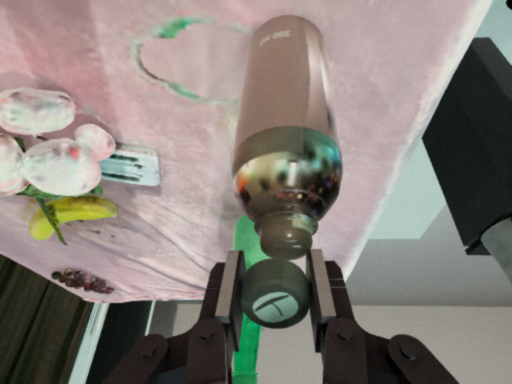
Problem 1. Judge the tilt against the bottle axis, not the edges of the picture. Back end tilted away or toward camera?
toward
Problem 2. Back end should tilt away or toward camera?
away
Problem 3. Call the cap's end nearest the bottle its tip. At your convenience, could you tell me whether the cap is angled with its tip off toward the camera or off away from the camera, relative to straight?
Away
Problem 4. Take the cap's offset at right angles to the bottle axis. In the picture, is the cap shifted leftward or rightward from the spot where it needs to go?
It's shifted leftward.
